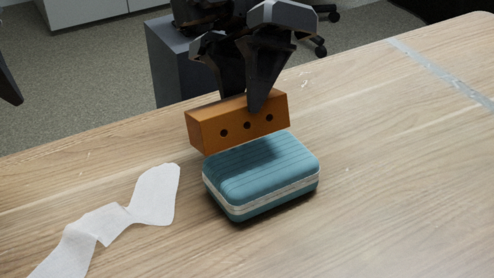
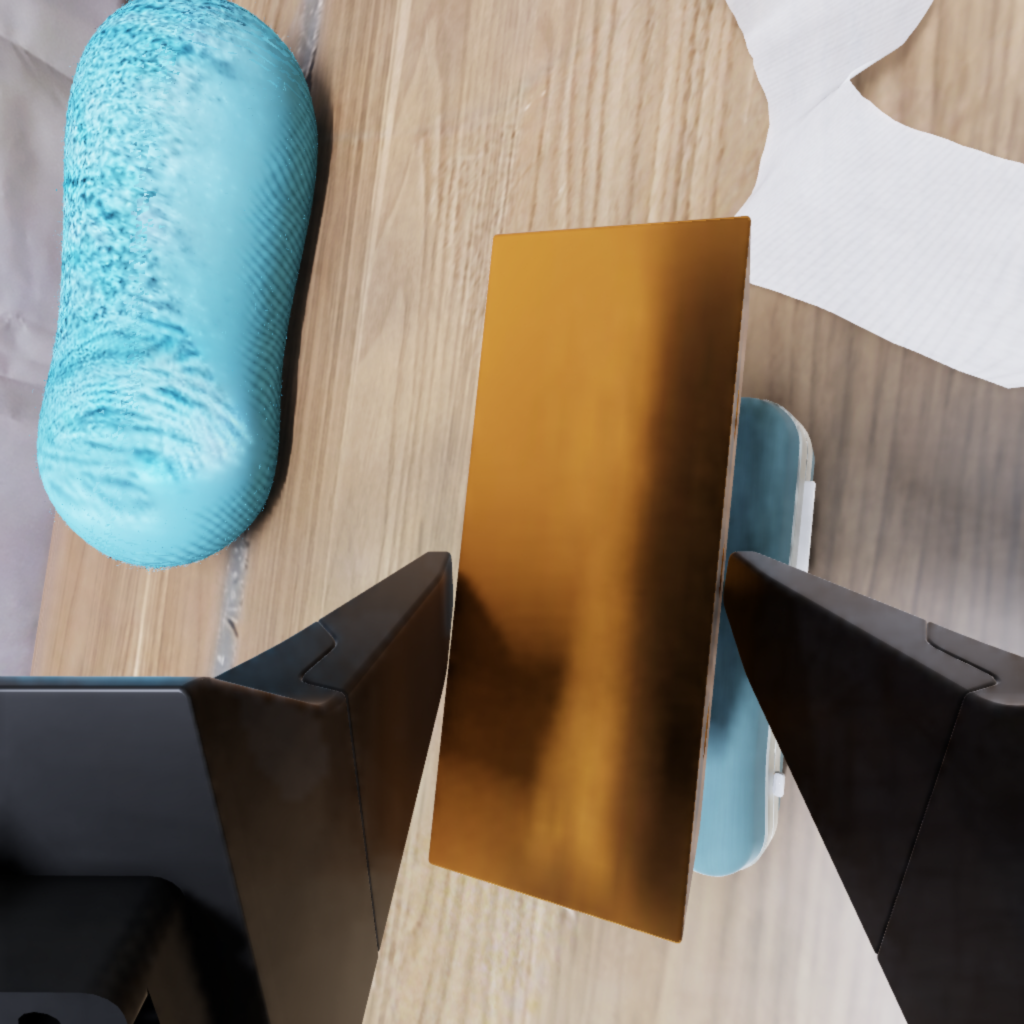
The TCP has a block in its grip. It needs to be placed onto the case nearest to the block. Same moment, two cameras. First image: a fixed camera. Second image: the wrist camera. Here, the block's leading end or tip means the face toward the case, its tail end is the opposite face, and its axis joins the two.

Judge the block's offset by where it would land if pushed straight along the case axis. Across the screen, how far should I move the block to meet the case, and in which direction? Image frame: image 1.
21.2 mm to the right
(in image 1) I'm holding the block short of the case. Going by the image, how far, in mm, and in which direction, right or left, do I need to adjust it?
21.2 mm, right
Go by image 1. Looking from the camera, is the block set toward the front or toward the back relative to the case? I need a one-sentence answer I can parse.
It is set toward the back.
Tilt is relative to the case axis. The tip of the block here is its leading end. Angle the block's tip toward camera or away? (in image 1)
away
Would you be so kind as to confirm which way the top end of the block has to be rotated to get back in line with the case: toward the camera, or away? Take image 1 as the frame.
Toward
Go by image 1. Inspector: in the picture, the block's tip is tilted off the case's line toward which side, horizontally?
Right
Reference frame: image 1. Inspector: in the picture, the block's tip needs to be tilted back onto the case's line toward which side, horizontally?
Left
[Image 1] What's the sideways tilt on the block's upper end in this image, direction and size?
Left, 6°
